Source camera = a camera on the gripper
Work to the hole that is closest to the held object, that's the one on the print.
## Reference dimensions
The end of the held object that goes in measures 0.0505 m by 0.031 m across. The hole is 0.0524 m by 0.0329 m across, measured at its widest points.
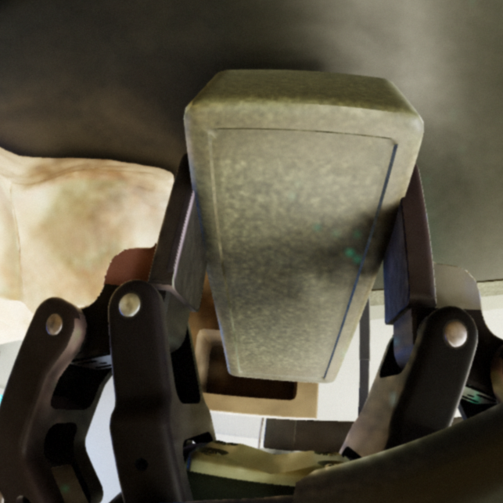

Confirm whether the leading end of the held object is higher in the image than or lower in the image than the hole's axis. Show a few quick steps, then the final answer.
Leading end at x=282, y=353, hole at x=245, y=363
Gap along the axis ≈ 3.3 mm
Pushed straight in, it lands at x=282, y=355
Its miss has a component of 8.1 px toward the top of the picture
Scale that way ≈ 1.97 px/mm
Offset = 8.1 / 1.97 = 4.1 mm
Final answer: higher
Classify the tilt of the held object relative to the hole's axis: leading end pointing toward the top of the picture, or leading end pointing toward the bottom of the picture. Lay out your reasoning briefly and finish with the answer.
Leading end at x=282, y=353
50 mm back along its center line: x=288, y=288
If it were straight, that would be at x=284, y=322
The difference has a component of 36.0 px toward the top of the picture
At about 2.67 px/mm, that's 36.0 / 2.67 = 13.5 mm
Its rear end leans asin(13.5 / 50) = 16° that way, so its leading end points toward the bottom of the picture
Final answer: down
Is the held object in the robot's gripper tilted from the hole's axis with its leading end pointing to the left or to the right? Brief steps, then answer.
Leading end at x=282, y=353
50 mm back along its center line: x=288, y=288
If it were straight, that would be at x=284, y=322
The difference has a component of 5.5 px to the right
At about 2.85 px/mm, that's 5.5 / 2.85 = 1.9 mm
Its rear end leans asin(1.9 / 50) = 2° that way, so its leading end points to the left
Final answer: left
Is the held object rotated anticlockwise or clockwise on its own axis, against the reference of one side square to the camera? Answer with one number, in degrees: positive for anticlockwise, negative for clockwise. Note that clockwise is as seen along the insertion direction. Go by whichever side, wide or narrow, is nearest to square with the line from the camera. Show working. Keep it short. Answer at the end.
Across its leading end, its midline runs from x=234, y=349 to x=330, y=357
Square to the camera, that would run from x=234, y=348 to x=330, y=357
So it's rolled about 1° anticlockwise
Final answer: 1
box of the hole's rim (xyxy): [189, 328, 300, 400]
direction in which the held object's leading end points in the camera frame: [0.02, 0.67, 0.74]
